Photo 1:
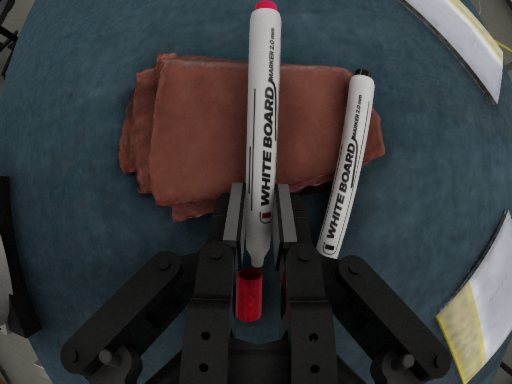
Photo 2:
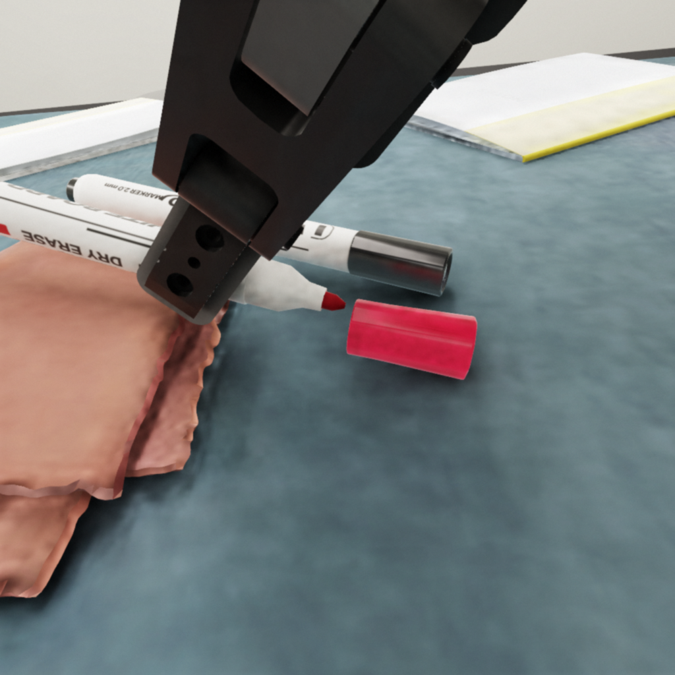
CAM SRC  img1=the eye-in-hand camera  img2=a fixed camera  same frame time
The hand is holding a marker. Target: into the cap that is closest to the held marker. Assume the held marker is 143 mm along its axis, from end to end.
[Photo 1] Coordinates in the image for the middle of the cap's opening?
(249, 274)
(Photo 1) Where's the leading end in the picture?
(256, 272)
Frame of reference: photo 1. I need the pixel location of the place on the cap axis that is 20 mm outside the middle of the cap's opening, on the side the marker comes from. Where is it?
(250, 243)
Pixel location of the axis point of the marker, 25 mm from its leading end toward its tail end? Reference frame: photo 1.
(258, 233)
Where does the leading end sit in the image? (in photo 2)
(345, 305)
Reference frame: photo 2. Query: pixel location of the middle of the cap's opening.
(352, 326)
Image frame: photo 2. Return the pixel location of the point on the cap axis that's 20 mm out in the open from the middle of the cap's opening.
(279, 312)
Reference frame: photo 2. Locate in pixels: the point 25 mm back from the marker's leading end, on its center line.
(256, 280)
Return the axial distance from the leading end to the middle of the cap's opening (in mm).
3.0 mm
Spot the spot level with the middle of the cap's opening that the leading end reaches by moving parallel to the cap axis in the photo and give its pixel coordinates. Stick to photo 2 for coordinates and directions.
(356, 307)
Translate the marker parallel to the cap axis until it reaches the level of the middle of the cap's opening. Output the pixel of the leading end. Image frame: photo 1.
(256, 277)
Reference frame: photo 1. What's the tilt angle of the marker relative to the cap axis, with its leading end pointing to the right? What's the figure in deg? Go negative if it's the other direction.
0.5
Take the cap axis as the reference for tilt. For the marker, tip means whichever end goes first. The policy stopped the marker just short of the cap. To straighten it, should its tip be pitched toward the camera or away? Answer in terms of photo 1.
Its tip should be pitched toward the camera.
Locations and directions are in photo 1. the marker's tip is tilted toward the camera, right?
no
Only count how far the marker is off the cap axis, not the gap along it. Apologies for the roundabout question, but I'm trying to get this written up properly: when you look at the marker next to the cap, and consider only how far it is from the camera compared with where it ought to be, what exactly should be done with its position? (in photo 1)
Move it farther from the camera
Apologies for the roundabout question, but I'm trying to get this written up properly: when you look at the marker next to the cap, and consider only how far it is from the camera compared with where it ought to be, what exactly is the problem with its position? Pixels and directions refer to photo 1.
It's too close to the camera
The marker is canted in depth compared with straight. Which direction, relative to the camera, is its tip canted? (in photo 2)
Away from the camera
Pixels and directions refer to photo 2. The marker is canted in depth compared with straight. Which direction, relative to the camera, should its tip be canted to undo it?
Toward the camera
